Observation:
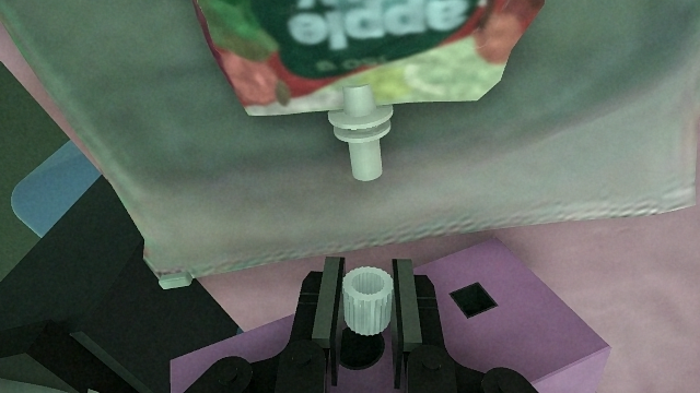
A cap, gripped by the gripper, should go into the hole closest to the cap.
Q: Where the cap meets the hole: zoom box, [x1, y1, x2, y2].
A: [290, 253, 430, 393]
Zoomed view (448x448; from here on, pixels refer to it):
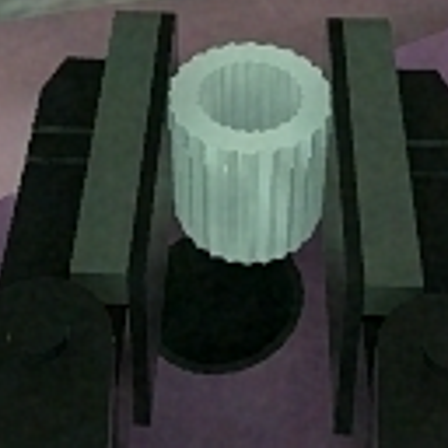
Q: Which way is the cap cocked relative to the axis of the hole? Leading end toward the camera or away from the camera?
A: Toward
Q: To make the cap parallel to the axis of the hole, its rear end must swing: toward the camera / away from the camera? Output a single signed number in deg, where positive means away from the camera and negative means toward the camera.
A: -5
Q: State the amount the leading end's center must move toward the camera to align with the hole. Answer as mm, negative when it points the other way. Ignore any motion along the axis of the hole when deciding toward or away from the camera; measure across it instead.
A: -1.0
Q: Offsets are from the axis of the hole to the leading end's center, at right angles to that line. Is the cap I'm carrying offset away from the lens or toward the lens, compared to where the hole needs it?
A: It's offset toward the lens.
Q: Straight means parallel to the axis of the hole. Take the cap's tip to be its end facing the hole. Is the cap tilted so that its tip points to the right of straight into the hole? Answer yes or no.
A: no
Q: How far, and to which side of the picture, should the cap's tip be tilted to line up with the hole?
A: 8° to the right
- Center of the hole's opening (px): (219, 297)
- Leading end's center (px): (247, 215)
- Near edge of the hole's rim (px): (231, 363)
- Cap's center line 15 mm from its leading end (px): (249, 111)
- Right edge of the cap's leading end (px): (317, 208)
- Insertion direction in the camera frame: [0.14, 0.80, 0.58]
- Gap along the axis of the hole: 14.7 mm
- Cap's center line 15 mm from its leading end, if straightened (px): (231, 123)
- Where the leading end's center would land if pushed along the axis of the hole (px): (262, 295)
